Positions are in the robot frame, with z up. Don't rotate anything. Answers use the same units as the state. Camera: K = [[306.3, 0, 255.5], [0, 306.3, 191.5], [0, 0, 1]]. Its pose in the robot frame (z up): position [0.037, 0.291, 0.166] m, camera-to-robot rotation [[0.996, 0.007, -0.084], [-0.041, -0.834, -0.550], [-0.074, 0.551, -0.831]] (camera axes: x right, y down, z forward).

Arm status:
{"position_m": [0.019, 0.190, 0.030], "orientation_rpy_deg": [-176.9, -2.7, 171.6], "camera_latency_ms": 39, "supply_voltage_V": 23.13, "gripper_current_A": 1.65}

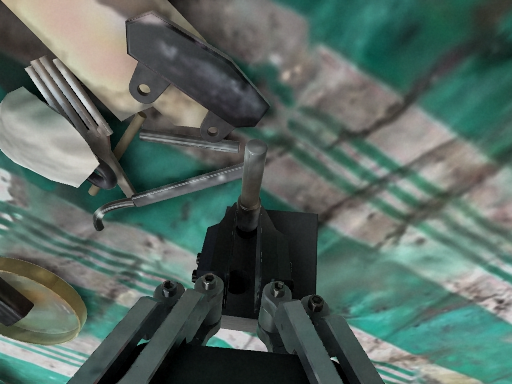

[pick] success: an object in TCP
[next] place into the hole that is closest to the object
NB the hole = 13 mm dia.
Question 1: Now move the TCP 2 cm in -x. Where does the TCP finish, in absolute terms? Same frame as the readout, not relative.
[-0.001, 0.190, 0.030]
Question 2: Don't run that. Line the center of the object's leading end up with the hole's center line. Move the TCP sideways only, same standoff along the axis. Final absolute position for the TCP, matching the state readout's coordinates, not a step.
[0.019, 0.189, 0.032]
